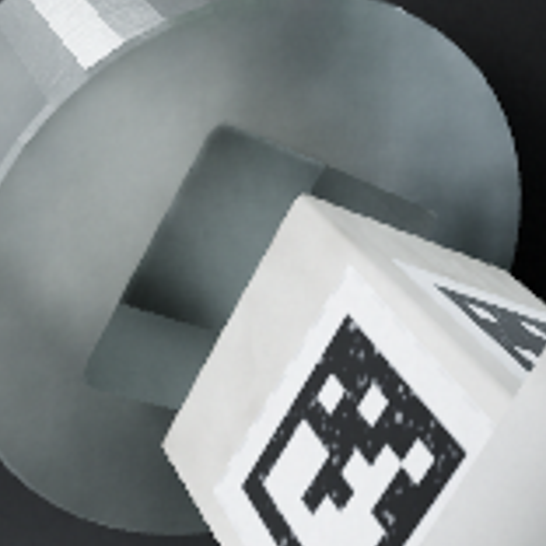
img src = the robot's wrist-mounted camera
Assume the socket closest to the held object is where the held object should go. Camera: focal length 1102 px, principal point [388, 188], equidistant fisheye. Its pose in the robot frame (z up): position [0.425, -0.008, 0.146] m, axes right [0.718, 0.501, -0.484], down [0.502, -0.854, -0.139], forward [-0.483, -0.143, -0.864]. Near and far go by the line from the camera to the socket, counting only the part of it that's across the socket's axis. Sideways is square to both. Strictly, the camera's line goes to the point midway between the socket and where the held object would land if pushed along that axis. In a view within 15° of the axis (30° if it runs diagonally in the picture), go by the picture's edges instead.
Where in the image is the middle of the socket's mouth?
[266, 297]
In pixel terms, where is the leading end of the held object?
[339, 354]
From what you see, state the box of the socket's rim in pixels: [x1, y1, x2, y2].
[75, 117, 441, 439]
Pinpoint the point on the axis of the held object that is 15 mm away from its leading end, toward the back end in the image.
[412, 437]
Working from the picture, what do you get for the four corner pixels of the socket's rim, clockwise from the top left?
[217, 117], [441, 215], [306, 439], [75, 384]
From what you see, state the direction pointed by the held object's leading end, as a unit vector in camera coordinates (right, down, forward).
[-0.49, -0.42, 0.76]
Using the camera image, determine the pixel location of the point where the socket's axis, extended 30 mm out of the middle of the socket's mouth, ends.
[401, 456]
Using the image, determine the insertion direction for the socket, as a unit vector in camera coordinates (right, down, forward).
[-0.50, -0.42, 0.76]
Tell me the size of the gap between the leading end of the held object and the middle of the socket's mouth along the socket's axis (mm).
12.4
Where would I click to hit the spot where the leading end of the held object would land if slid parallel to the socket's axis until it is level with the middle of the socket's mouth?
[288, 296]
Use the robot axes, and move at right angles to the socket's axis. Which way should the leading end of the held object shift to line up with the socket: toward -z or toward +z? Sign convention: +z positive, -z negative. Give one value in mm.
2.5
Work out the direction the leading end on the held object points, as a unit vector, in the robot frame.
[-0.93, 0.00, -0.36]
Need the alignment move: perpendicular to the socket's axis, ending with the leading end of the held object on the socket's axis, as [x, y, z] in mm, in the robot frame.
[-1.0, -0.9, 2.5]
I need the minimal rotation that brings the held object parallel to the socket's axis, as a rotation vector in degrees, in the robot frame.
[0, 0, 0]
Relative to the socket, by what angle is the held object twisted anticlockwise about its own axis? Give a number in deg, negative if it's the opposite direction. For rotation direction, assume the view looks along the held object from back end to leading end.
1
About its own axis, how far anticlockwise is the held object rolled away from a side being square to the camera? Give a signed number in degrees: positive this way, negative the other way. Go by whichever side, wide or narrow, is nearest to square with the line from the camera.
26
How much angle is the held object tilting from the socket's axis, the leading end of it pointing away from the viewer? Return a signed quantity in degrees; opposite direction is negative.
0
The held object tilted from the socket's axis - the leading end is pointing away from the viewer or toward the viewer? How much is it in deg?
0°
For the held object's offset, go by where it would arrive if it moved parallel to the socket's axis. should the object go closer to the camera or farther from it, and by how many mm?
closer to the camera, 2.1 mm
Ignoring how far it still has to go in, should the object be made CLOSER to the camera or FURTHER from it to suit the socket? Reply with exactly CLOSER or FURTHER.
CLOSER
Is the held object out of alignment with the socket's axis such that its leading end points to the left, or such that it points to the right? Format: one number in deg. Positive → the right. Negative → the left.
0
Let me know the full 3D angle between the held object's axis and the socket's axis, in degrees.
0
